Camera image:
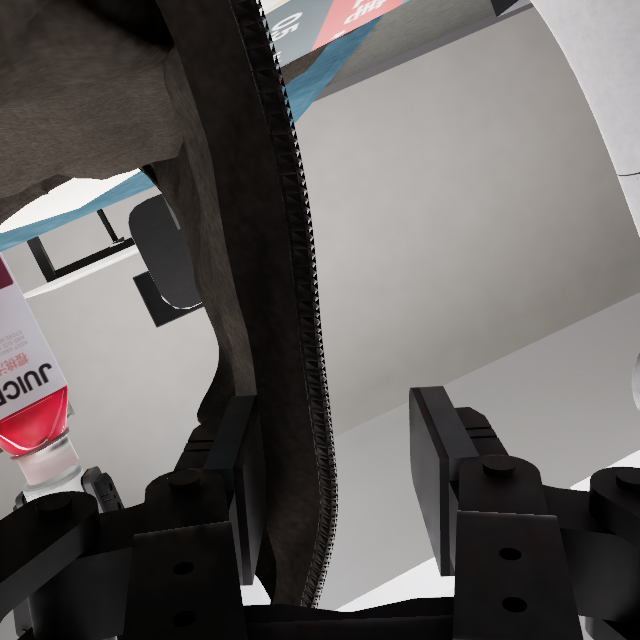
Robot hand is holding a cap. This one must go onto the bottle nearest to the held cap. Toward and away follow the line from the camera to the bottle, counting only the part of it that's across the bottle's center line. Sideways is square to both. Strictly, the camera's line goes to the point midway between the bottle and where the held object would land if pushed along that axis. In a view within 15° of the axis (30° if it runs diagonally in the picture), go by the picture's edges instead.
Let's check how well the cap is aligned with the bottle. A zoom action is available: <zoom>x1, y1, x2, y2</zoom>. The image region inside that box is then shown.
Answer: <zoom>0, 430, 110, 540</zoom>
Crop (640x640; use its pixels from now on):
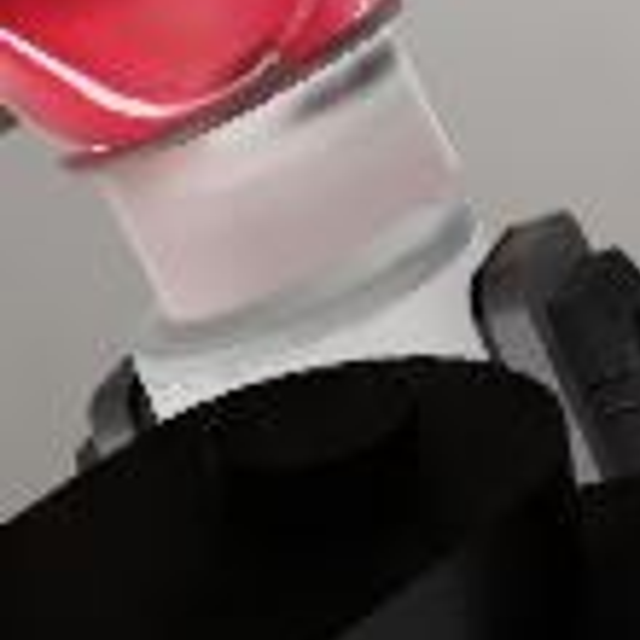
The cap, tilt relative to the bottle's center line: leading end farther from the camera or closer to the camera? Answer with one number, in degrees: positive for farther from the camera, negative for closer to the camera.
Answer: -5
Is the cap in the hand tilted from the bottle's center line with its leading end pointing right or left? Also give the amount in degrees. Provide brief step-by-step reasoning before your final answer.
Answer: Leading end at (299, 265)
10 mm back along its center line: (331, 339)
If it were straight, that would be at (337, 338)
The difference has a component of 6.0 px left
At about 9.07 px/mm, that's 6.0 / 9.07 = 0.7 mm
Its tail end leans asin(0.7 / 10) = 4° that way, so its leading end points right
Answer: 4 degrees right
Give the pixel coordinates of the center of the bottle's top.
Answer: (316, 239)
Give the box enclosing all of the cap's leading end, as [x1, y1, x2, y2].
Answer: [128, 180, 466, 357]
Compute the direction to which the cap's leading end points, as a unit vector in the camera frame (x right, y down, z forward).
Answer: [-0.31, -0.93, -0.21]
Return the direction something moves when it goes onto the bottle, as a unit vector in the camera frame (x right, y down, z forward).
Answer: [-0.40, -0.90, -0.16]
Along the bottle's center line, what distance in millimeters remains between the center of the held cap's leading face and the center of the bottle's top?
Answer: 6.2 mm
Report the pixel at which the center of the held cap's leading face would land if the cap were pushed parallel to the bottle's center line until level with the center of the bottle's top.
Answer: (275, 220)
